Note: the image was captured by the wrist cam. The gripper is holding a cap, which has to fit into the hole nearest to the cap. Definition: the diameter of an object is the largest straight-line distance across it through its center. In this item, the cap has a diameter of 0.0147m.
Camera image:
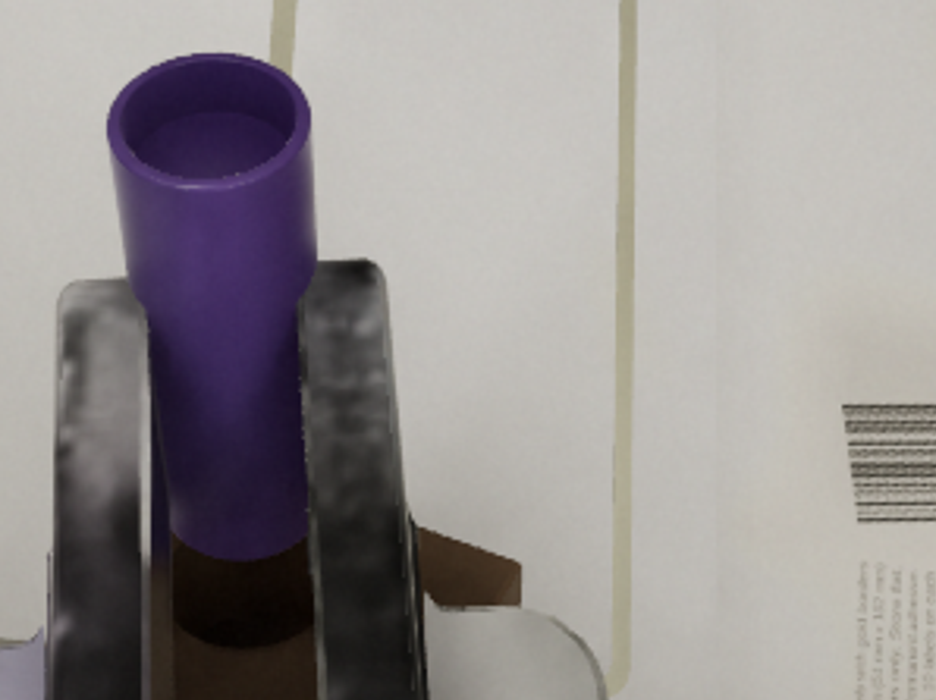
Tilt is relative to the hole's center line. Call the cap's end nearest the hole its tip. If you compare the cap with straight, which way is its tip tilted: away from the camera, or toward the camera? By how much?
Away from the camera, 9 degrees
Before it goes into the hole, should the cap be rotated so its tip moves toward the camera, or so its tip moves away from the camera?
It should be rotated so its tip moves toward the camera.
